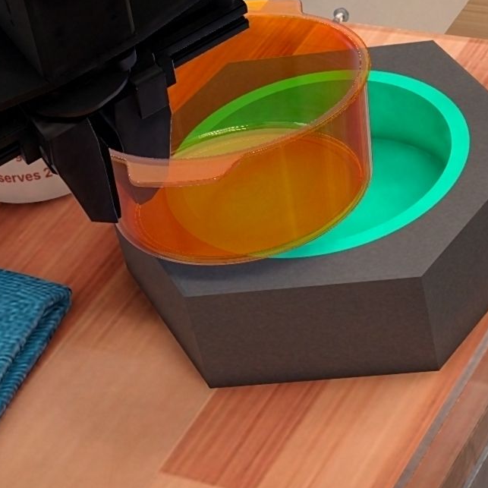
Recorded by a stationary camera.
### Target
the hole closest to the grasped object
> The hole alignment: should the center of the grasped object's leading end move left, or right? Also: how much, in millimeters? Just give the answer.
Right, 23.6 mm
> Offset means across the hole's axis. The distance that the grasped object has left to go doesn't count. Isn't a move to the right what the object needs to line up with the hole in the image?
Yes
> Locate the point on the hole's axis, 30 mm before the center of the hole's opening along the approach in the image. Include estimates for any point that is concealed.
[298, 78]
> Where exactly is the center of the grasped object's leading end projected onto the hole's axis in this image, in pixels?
[313, 148]
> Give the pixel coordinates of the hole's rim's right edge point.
[449, 127]
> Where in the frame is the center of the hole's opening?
[315, 158]
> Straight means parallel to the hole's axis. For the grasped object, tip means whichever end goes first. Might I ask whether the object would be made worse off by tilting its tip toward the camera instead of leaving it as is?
Yes
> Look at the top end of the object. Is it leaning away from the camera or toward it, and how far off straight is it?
Away from the camera, 5 degrees
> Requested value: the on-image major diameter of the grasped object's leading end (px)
254 px
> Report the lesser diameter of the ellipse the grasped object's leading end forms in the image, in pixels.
131 px
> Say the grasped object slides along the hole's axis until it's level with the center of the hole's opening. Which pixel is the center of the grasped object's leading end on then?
[246, 205]
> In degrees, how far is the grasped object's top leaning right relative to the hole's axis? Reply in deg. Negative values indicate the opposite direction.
+1
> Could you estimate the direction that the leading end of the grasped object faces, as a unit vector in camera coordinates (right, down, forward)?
[0.18, 0.83, 0.52]
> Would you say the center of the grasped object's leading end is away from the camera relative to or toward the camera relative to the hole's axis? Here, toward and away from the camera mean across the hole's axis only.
Toward
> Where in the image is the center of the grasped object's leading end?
[244, 195]
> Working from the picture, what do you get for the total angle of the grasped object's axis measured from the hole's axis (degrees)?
5°
